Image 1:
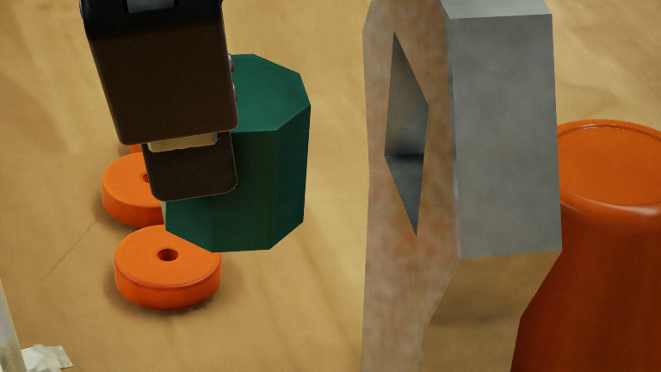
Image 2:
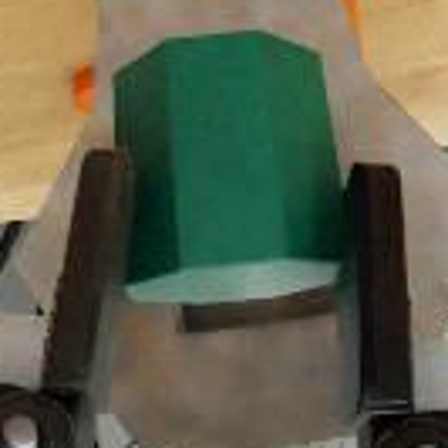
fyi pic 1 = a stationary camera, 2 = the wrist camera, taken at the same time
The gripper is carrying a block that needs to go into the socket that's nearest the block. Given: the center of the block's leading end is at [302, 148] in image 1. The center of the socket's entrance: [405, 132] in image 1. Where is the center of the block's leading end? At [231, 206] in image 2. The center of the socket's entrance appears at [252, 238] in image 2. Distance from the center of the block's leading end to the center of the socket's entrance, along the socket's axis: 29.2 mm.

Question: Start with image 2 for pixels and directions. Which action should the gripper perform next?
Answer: Roll the block 2.1° counterclockwise, as seen from its tail end. Shift the block 3.9 mm right. Then push it straight in.

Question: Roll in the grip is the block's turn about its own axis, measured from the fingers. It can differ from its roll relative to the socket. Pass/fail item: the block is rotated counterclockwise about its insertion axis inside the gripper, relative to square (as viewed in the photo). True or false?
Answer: True

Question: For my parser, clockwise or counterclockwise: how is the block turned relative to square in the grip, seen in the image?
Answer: counterclockwise
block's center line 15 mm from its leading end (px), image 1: [246, 151]
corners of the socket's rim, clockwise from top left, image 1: [393, 30], [428, 106], [416, 237], [384, 156]
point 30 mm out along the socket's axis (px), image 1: [296, 139]
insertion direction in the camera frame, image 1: [0.98, -0.07, 0.18]
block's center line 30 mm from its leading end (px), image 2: [223, 158]
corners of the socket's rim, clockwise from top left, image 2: [159, 168], [322, 145], [353, 309], [176, 335]
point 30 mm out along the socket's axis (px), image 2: [250, 205]
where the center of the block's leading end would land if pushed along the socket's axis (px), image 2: [236, 238]
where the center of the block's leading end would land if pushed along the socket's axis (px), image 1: [408, 141]
